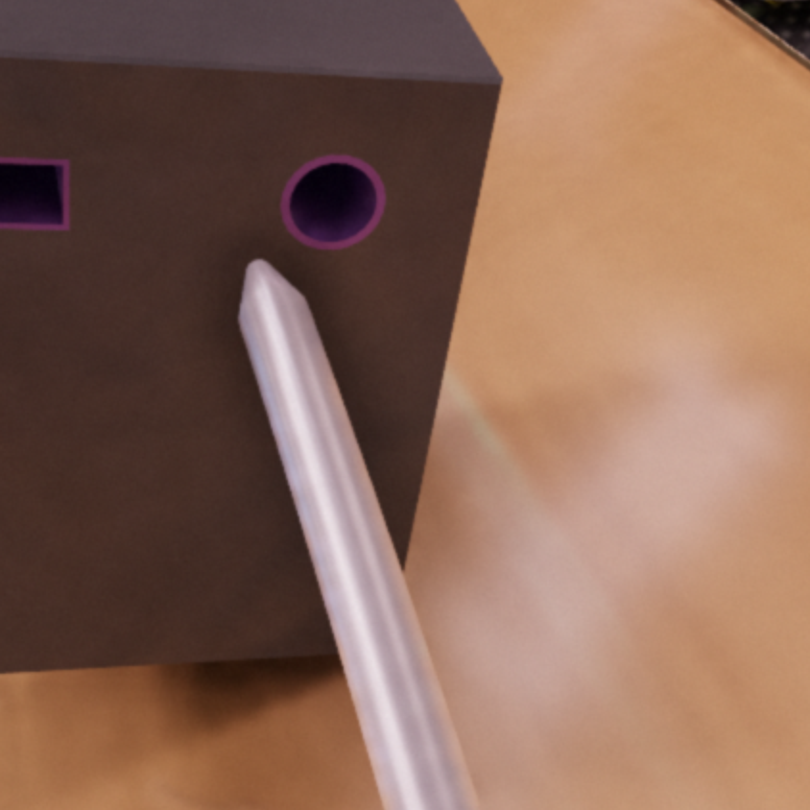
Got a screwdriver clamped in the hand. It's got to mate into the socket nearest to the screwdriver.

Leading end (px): [258, 269]
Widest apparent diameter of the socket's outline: 89 px
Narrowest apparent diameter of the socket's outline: 78 px
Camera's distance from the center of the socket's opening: 10.9 cm
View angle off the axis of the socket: 31°
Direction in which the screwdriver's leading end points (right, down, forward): [-0.28, -0.76, 0.58]
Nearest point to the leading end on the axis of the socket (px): [365, 286]
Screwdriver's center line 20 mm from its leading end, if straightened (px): [316, 465]
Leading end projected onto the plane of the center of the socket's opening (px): [233, 185]
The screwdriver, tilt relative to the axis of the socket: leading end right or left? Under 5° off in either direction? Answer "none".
none
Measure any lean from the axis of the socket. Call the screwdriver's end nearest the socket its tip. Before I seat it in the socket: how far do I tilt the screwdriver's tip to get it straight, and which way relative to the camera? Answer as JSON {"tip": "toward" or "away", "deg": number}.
{"tip": "away", "deg": 8}
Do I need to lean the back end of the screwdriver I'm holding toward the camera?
Yes.
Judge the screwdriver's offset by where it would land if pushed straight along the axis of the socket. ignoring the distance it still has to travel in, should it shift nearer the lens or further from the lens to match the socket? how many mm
further from the lens, 3.7 mm
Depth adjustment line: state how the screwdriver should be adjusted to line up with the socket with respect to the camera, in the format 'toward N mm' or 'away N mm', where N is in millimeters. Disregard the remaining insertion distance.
away 3.7 mm
